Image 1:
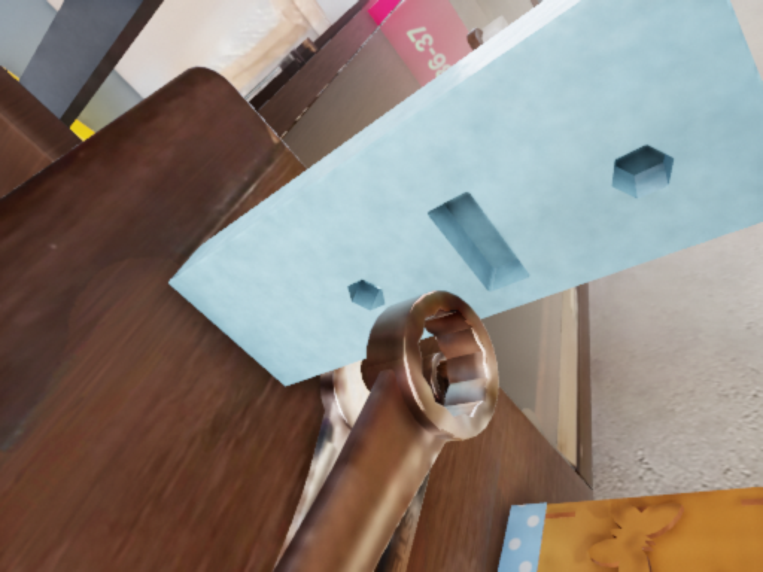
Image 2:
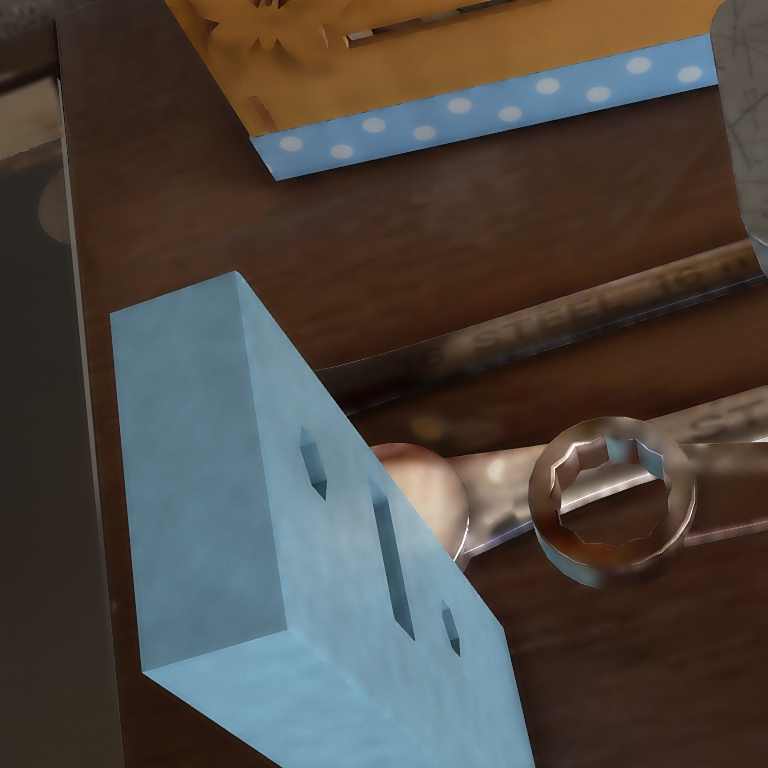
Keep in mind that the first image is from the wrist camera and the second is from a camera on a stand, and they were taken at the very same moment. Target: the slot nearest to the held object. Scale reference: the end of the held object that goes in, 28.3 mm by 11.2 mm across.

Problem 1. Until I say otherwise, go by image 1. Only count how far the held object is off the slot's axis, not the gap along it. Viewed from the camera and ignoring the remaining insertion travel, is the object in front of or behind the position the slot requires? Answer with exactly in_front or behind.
behind
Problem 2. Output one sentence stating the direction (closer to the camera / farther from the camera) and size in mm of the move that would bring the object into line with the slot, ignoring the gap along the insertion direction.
Move it 1.6 mm closer to the camera.
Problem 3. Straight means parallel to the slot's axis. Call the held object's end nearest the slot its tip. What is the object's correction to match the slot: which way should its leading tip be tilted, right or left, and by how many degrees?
Left, 10.1 degrees
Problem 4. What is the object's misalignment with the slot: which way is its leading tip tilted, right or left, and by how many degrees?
Right, 10.1 degrees
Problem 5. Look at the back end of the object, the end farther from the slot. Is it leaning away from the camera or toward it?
Toward it
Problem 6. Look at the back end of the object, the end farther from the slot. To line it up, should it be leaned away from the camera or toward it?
Away
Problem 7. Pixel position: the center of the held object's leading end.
[459, 321]
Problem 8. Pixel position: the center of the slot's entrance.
[479, 245]
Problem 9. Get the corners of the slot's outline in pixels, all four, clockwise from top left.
[425, 212], [468, 190], [531, 276], [489, 292]
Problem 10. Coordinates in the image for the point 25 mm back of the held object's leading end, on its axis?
[416, 401]
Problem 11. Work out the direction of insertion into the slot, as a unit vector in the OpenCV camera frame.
[0.28, -0.65, 0.71]
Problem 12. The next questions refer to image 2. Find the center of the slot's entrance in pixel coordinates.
[390, 555]
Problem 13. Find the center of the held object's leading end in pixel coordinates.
[530, 511]
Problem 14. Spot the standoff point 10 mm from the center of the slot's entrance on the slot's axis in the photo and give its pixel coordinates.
[442, 540]
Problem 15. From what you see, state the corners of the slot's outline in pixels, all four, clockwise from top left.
[366, 470], [387, 498], [415, 642], [394, 619]
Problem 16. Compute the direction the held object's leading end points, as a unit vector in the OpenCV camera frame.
[-0.98, 0.13, 0.17]
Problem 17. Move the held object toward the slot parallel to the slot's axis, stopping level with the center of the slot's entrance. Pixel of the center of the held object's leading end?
[391, 553]
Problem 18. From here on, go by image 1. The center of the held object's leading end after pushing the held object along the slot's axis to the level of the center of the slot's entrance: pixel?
[477, 249]
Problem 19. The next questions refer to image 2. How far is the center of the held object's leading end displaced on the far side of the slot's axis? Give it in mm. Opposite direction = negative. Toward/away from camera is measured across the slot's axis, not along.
1.6
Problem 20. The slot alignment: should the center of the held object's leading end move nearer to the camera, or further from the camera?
nearer
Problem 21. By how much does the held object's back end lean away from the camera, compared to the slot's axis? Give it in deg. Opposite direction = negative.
1.4
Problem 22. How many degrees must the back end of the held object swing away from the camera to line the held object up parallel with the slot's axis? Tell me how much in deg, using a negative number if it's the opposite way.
-1.4
